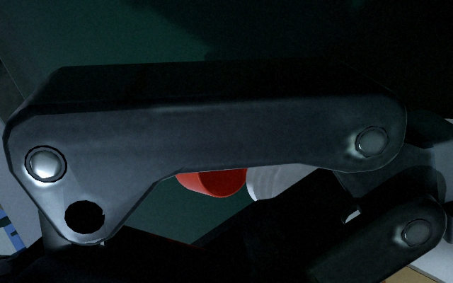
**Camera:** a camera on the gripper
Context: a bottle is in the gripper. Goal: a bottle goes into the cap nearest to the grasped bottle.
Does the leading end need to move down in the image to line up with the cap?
No
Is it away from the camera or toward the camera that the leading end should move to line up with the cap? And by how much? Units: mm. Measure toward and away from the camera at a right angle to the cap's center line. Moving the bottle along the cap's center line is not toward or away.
9.3 mm toward
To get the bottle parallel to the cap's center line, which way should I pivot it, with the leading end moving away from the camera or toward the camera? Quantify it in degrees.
4° toward
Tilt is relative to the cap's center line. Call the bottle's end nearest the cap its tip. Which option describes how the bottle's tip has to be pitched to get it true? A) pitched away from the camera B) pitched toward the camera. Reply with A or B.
B
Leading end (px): [269, 172]
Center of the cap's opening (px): [225, 161]
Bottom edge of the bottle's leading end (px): [260, 202]
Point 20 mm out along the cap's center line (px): [261, 167]
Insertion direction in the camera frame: [-0.64, -0.08, 0.76]
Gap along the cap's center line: 15.3 mm
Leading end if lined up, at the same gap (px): [252, 165]
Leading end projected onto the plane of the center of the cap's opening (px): [242, 167]
